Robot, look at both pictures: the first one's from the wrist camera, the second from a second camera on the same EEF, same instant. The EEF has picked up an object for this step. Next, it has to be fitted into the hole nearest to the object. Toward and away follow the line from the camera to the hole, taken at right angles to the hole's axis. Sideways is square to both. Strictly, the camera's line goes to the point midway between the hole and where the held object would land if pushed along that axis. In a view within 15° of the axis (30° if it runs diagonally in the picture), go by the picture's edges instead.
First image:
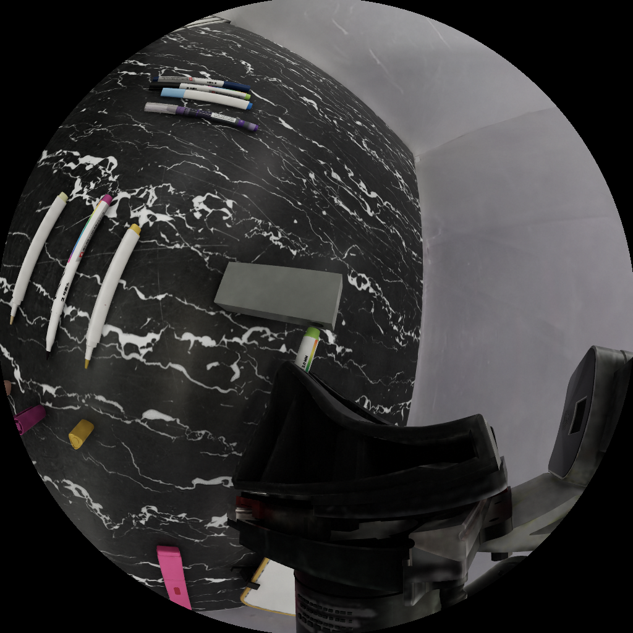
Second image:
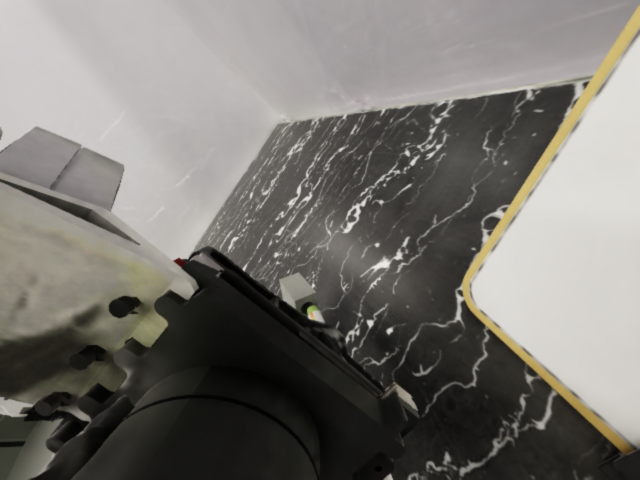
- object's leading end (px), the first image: (314, 329)
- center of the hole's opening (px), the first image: (315, 324)
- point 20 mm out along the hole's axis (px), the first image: (308, 353)
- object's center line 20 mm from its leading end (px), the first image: (305, 356)
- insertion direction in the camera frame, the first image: [0.22, -0.94, 0.27]
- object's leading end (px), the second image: (312, 309)
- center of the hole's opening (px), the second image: (307, 307)
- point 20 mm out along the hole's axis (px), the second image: (318, 323)
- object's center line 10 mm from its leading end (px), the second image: (315, 318)
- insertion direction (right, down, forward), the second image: [-0.48, -0.35, 0.80]
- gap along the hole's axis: 3 mm
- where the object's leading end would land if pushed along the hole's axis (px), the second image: (310, 307)
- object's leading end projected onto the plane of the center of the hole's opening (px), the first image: (315, 325)
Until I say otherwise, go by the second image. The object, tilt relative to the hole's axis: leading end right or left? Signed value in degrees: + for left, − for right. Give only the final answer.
-11
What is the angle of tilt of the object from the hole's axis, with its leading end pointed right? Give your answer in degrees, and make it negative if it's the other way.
11
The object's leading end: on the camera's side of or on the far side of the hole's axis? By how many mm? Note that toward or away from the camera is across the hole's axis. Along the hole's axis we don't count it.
far side, 2 mm
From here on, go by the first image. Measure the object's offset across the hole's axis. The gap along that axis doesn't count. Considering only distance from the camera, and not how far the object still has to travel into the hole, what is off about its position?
It is too far from the camera
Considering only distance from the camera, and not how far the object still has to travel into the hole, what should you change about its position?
Move it closer to the camera
